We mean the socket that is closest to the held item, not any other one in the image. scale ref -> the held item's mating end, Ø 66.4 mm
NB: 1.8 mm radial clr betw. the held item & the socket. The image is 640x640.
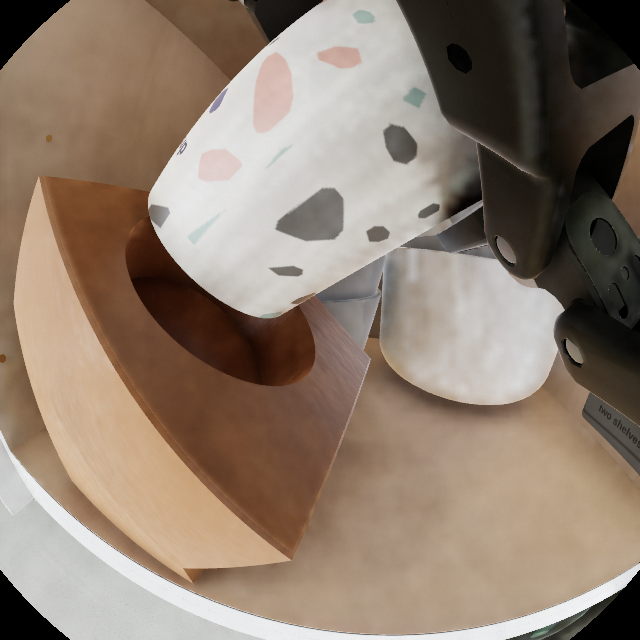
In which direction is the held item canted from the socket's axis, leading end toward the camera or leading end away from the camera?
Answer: Away
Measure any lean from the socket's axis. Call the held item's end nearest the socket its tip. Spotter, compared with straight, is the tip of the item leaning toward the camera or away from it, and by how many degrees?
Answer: Away from the camera, 1.6°
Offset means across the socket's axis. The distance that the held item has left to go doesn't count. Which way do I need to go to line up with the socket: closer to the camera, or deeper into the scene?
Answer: Closer to the camera.
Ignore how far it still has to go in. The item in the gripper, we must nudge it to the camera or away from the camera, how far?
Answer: To the camera, 9.3 mm.
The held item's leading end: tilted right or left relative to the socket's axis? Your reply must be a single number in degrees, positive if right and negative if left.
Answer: -6.1
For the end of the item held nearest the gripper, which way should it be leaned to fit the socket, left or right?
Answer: left
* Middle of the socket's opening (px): (232, 286)
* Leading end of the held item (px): (225, 243)
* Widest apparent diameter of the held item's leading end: 180 px
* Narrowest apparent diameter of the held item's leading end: 78 px
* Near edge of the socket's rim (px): (193, 356)
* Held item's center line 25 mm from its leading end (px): (282, 190)
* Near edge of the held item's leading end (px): (188, 278)
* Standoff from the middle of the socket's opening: 5.9 mm
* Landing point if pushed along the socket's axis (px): (215, 256)
